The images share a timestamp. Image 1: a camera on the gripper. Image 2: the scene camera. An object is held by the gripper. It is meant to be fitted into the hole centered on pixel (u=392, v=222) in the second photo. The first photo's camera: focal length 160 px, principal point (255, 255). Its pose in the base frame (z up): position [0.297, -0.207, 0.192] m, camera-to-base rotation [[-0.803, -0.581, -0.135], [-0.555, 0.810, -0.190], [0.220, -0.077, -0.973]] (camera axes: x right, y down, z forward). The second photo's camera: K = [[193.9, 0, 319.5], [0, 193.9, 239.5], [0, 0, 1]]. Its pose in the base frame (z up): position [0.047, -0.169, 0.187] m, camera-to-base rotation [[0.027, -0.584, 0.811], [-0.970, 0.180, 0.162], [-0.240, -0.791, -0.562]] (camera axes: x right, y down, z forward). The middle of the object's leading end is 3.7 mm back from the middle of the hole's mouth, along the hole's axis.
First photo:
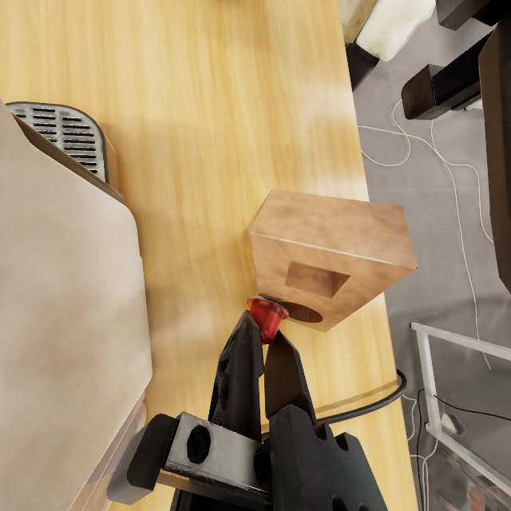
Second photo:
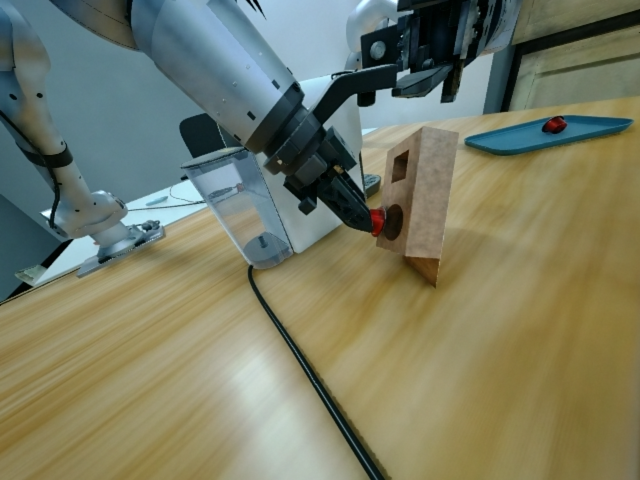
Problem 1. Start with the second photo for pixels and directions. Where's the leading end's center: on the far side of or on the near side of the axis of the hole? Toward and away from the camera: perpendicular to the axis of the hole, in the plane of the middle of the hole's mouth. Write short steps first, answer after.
The second photo: leading end at (378, 222), hole at (392, 222)
The first photo: leading end at (267, 307), hole at (297, 312)
Let g be the gap along the axis, d the offset away from the second photo's camera, and s the offset downward in the second photo
s ≈ 0.9 mm
In the second photo it looks 15.0 mm out along the axis: 0.88 g + 0.48 d = 15.0
In the first photo it looks -24.5 mm across the axis (right is positive): -0.99 d - 0.11 s = -24.5
Solving: g = 3.6 mm, d = 24.6 mm
=> Far side
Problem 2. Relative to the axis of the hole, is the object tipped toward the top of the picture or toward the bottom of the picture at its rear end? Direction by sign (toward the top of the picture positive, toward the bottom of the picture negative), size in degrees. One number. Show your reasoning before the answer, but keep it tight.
Leading end at (378, 222)
10 mm back along its center line: (370, 220)
If it were straight, that would be at (370, 221)
The difference has a component of 0.8 px toward the top of the picture
At about 0.87 px/mm, that's 0.8 / 0.87 = 0.9 mm
Its rear end leans asin(0.9 / 10) = 5° that way, so its leading end points toward the bottom of the picture
=> 5
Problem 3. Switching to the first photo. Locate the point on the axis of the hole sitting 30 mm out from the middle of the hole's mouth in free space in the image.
(288, 353)
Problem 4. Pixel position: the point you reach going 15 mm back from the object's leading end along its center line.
(261, 325)
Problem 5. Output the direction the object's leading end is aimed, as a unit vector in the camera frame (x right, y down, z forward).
[0.33, -0.72, 0.61]
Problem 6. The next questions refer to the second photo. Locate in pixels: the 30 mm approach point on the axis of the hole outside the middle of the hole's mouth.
(365, 219)
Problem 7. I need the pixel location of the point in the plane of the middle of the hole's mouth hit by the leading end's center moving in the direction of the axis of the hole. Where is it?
(381, 222)
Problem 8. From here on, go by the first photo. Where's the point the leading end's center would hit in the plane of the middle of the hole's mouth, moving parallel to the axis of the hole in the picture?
(268, 303)
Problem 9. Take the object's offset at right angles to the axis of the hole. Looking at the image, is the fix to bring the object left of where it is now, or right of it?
The fix is to bring it right.
